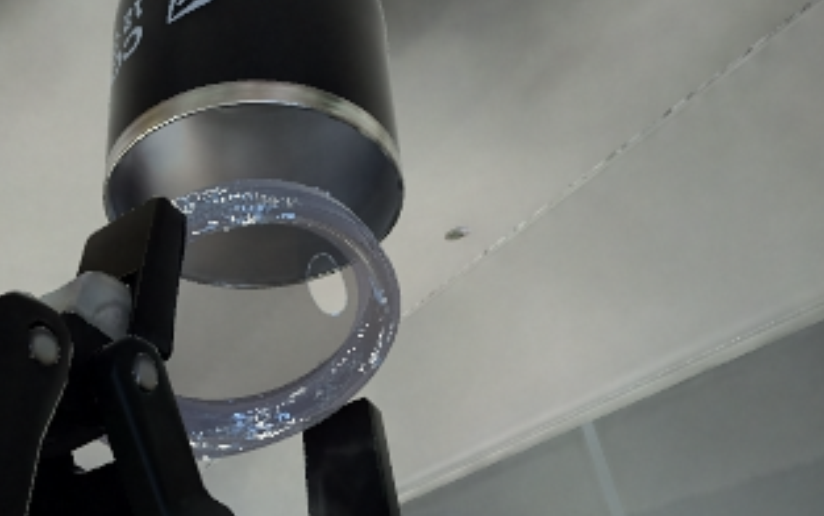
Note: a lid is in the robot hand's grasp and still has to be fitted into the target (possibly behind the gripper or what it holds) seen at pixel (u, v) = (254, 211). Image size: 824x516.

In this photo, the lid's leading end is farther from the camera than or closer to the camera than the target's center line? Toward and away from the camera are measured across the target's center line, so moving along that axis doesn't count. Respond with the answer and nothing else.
farther
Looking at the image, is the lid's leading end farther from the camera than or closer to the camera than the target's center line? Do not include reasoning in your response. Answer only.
farther
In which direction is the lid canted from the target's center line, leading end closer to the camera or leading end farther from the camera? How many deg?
19 degrees farther
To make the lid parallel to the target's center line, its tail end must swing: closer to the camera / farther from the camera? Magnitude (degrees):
19 degrees farther
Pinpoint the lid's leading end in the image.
(239,300)
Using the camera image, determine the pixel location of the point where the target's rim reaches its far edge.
(254,286)
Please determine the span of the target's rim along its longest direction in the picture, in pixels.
290
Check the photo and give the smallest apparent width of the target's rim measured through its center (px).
179
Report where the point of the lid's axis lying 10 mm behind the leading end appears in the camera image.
(247,326)
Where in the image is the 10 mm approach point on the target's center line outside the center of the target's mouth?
(255,242)
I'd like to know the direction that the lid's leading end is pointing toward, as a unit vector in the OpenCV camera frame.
[-0.22, -0.49, 0.84]
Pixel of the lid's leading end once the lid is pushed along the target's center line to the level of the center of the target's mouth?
(239,235)
